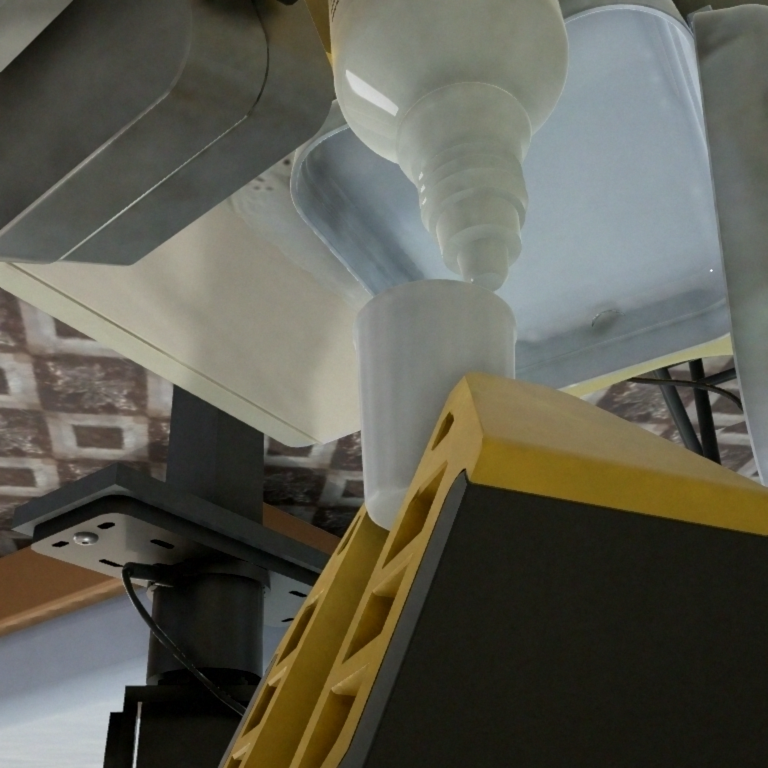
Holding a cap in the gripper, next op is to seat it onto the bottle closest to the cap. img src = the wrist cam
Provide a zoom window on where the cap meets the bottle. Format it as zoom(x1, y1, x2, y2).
zoom(290, 210, 570, 490)
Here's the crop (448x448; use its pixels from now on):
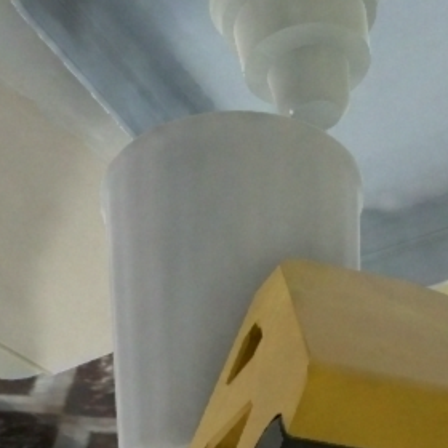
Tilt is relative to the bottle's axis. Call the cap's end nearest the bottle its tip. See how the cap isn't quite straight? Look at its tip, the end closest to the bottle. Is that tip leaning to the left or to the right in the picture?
Right
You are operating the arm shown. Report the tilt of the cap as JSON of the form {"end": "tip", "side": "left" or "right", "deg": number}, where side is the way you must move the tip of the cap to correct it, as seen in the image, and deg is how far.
{"end": "tip", "side": "left", "deg": 4}
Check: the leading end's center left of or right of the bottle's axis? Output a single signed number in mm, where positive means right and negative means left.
-9.0
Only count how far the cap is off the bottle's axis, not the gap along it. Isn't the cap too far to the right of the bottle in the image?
No
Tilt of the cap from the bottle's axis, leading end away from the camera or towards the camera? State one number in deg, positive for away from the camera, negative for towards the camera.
0
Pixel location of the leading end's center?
(231, 190)
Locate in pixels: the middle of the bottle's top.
(315, 117)
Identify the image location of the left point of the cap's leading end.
(102, 201)
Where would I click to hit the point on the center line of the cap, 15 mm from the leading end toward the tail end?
(235, 327)
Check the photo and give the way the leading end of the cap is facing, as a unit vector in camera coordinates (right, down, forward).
[0.00, -0.85, 0.53]
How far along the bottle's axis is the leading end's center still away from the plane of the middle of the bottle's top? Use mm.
8.1 mm
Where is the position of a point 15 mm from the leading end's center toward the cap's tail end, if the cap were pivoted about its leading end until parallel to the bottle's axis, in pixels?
(246, 326)
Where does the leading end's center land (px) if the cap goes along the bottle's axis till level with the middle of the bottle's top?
(223, 122)
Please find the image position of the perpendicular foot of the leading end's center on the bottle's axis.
(326, 184)
